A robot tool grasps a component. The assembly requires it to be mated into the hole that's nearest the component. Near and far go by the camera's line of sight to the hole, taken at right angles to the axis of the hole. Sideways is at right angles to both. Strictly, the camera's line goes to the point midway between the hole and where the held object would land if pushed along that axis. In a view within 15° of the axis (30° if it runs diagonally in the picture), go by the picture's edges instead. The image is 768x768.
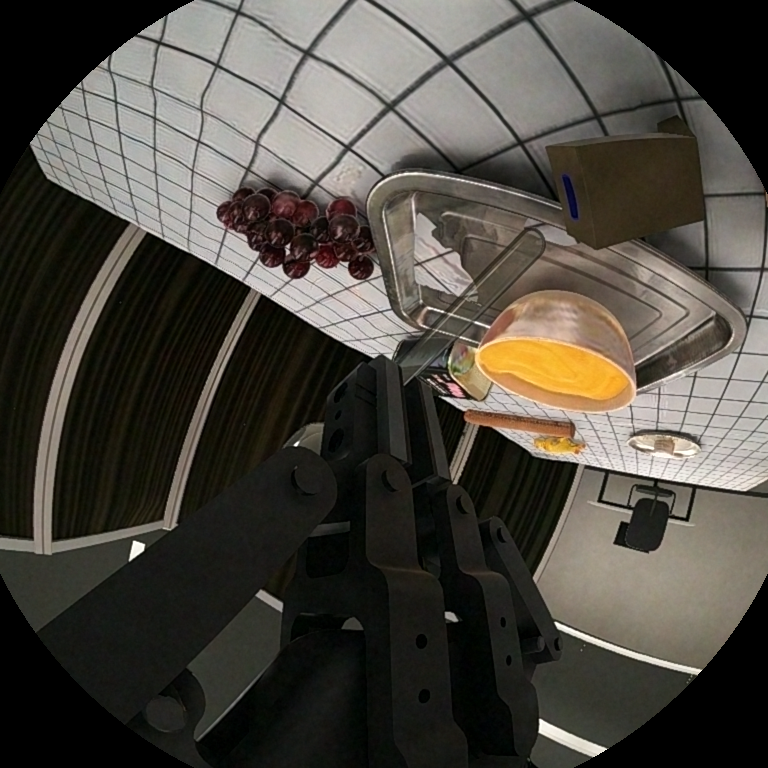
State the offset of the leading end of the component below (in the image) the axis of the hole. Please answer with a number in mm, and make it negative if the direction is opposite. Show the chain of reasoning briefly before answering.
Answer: Leading end at [542, 233], hole at [571, 197]
Gap along the axis ≈ 13.1 mm
Pushed straight in, it lands at [577, 222]
Its miss has a component of 25.8 px down in the image
Scale that way ≈ 3.34 px/mm
Offset = 25.8 / 3.34 = 7.7 mm
Answer: 7.7
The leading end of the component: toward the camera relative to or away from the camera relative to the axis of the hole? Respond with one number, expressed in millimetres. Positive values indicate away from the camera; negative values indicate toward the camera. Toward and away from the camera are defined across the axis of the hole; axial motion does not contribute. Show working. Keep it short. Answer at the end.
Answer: Leading end at [542, 233], hole at [571, 197]
Gap along the axis ≈ 13.1 mm
Pushed straight in, it lands at [577, 222]
Its miss has a component of 2.9 px away from the camera
Scale that way ≈ 1.53 px/mm
Offset = 2.9 / 1.53 = 1.9 mm
Answer: 1.9
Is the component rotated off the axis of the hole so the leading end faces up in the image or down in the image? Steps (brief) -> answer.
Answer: Leading end at [542, 233]
50 mm back along its center line: [428, 348]
If it were straight, that would be at [387, 292]
The difference has a component of 68.4 px down in the image
At about 3.3 px/mm, that's 68.4 / 3.3 = 20.7 mm
Its back end leans asin(20.7 / 50) = 24° that way, so its leading end points up in the image
Answer: up
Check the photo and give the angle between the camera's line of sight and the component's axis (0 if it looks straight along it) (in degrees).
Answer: 71°
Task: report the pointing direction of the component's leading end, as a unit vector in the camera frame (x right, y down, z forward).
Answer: [0.64, -0.65, -0.40]
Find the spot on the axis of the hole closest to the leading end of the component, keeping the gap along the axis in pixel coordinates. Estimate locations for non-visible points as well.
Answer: [535, 207]
